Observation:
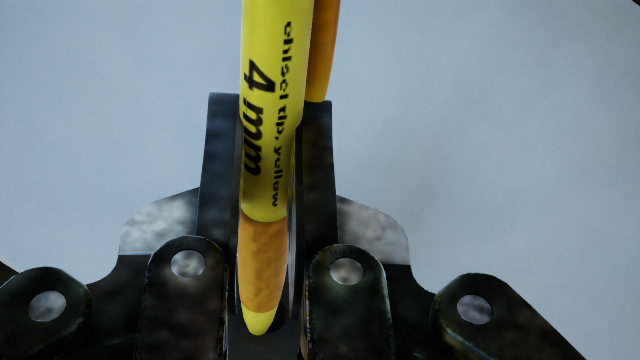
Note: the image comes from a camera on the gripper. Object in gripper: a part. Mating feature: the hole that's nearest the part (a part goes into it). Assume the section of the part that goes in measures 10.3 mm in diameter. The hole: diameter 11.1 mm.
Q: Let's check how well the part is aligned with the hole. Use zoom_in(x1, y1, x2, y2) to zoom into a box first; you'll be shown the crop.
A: zoom_in(180, 210, 330, 360)
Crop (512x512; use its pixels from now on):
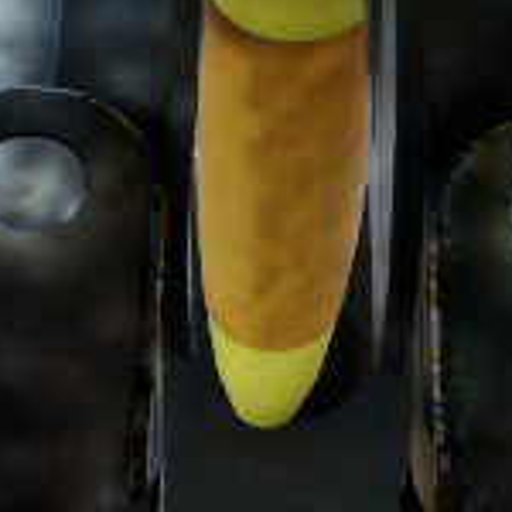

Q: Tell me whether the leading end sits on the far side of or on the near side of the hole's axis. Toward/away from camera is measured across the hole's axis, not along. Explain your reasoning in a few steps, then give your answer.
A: Leading end at (266, 401), hole at (295, 355)
Gap along the axis ≈ 0.7 mm
Pushed straight in, it lands at (265, 405)
Its miss has a component of 51.4 px to the near side
Scale that way ≈ 11.4 px/mm
Offset = 51.4 / 11.4 = 4.5 mm
Answer: Near side

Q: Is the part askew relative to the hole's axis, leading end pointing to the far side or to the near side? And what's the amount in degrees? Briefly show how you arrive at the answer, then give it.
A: Leading end at (266, 401)
30 mm back along its center line: (280, 167)
If it were straight, that would be at (278, 170)
The difference has a component of 3.3 px to the far side
At about 12.19 px/mm, that's 3.3 / 12.19 = 0.3 mm
Its rear end leans asin(0.3 / 30) = 1° that way, so its leading end points to the near side
Answer: 1 deg to the near side
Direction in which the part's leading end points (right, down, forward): [-0.09, 0.67, 0.74]
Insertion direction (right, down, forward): [-0.09, 0.66, 0.75]
